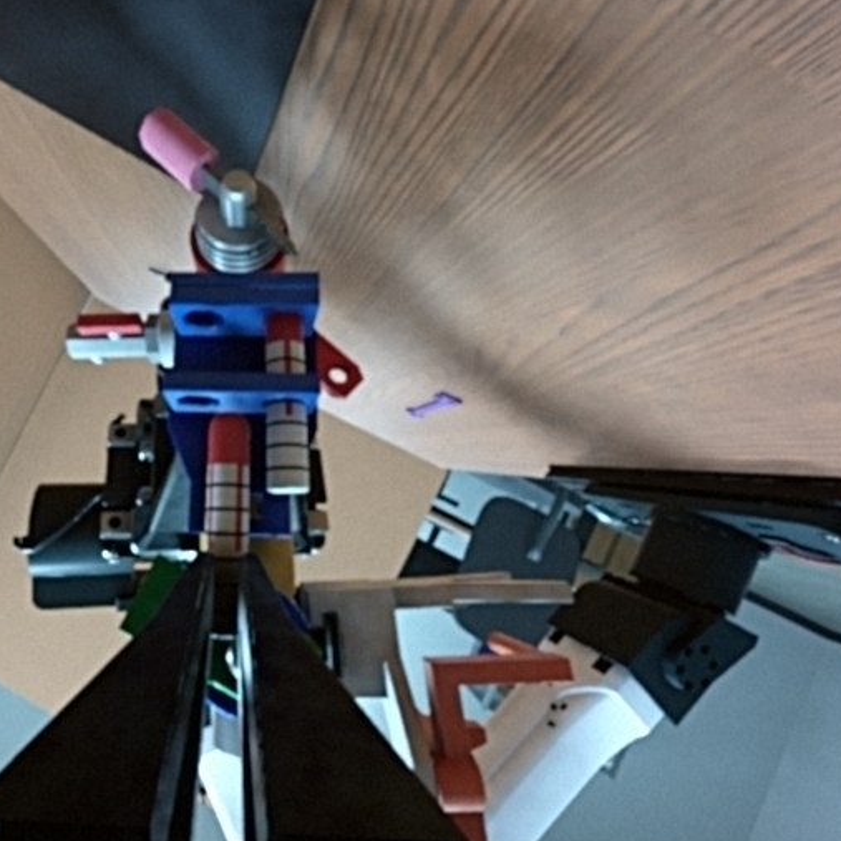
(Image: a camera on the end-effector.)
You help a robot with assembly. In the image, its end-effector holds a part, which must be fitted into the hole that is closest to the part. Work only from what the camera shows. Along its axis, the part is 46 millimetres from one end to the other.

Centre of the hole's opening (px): (199, 401)
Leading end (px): (230, 414)
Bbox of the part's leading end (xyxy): [213, 410, 247, 418]
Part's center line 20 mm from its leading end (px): (227, 503)
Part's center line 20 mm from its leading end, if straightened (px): (228, 503)
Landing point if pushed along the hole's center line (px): (230, 399)

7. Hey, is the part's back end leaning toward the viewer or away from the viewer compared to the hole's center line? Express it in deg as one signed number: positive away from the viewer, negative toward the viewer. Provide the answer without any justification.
-0.5

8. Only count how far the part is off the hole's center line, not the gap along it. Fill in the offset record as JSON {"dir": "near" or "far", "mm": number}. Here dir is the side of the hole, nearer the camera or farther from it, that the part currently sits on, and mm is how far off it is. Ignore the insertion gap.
{"dir": "near", "mm": 2.5}

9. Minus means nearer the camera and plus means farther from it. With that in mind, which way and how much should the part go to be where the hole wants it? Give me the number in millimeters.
+2.5 mm

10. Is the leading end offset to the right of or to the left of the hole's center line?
Right

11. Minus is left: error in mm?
7.2 mm

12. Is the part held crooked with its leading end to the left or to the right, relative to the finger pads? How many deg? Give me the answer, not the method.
0.0°
